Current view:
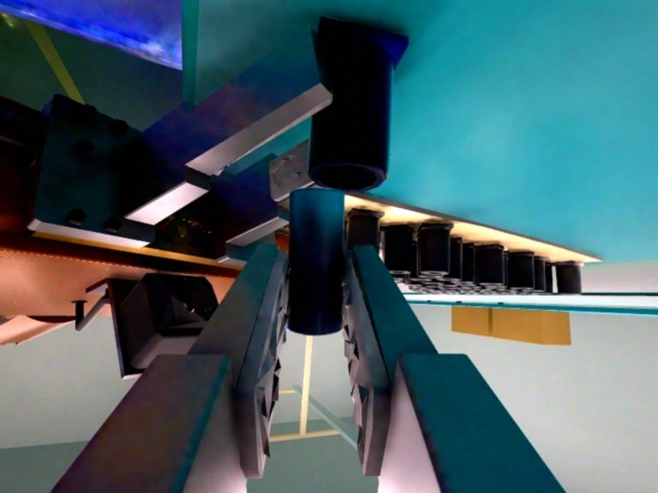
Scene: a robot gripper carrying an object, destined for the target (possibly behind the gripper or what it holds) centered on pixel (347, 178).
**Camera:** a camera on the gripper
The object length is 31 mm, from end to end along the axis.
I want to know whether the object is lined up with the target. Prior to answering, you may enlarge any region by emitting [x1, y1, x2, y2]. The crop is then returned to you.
[240, 120, 510, 390]
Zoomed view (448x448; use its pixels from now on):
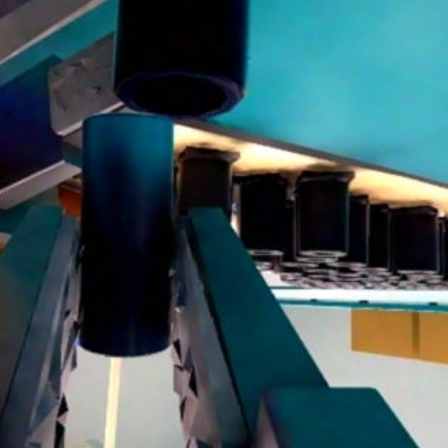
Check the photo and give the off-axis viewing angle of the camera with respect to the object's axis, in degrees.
80°
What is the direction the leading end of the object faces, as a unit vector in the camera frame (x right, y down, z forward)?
[0.01, -1.00, 0.00]
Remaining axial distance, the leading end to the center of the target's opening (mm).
4 mm
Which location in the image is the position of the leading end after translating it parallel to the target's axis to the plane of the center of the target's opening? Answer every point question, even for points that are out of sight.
(130, 89)
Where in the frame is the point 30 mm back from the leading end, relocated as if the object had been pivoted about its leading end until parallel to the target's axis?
(110, 344)
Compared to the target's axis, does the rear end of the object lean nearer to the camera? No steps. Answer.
no
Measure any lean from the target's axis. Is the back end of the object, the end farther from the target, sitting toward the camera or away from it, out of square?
Away from it
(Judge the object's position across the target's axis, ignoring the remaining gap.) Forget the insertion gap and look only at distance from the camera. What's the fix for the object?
Move it away from the camera.
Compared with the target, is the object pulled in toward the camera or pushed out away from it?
Pulled in
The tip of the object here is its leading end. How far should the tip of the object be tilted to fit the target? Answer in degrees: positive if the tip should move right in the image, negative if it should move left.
+3°
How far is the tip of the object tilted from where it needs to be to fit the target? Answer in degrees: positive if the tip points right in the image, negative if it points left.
-3°
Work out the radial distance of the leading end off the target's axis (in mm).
7 mm
